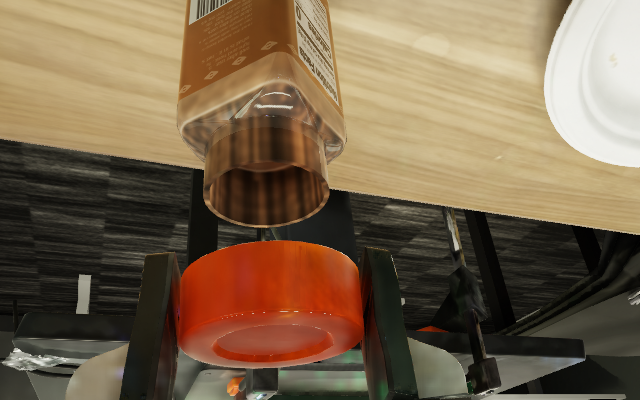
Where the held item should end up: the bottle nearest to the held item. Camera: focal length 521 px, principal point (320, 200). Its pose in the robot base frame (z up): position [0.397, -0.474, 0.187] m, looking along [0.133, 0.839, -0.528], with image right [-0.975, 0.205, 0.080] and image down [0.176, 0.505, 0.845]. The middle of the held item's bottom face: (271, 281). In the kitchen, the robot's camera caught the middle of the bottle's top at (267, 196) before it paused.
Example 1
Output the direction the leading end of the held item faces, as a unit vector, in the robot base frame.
[0.00, 0.00, -1.00]

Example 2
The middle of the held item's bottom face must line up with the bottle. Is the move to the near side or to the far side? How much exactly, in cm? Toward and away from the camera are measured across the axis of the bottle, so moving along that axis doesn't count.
Far side, 0.78 cm

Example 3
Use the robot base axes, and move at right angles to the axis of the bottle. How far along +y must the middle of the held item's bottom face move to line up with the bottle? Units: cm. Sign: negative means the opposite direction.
0.74

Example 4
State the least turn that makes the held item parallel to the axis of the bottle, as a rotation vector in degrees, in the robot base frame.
[0, 0, 0]

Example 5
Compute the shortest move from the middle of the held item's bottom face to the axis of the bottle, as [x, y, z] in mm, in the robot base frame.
[2.4, 7.4, 0.0]

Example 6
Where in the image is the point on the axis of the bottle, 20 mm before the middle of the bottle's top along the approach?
(269, 257)

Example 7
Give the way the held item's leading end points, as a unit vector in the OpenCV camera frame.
[-0.08, -0.84, 0.53]

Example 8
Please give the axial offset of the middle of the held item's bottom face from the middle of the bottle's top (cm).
3.04 cm

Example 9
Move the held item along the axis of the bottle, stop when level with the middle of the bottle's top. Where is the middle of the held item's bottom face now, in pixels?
(267, 181)
